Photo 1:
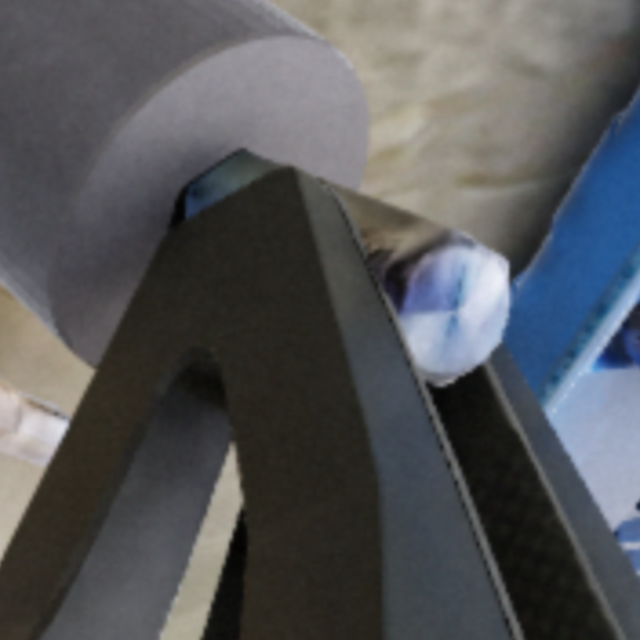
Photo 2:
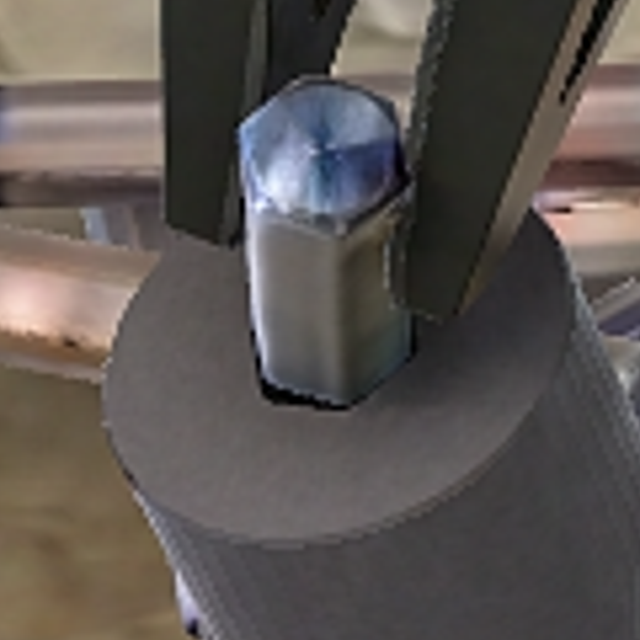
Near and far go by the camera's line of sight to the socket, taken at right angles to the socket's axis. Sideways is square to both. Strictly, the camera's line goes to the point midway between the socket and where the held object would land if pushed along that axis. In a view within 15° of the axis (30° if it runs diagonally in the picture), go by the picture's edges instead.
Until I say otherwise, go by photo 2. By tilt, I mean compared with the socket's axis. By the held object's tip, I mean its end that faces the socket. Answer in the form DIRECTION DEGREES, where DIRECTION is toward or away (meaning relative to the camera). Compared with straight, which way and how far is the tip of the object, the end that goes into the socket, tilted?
away 22
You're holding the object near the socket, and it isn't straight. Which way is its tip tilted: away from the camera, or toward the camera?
away
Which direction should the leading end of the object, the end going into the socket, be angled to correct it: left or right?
right
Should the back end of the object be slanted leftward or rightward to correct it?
It should be slanted leftward.
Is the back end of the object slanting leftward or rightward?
It slants rightward.
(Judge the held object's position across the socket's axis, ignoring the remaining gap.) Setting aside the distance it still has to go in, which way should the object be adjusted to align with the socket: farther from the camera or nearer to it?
Farther
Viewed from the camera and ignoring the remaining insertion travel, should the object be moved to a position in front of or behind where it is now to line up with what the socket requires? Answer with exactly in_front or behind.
behind
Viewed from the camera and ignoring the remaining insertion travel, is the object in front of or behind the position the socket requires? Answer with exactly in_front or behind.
in_front
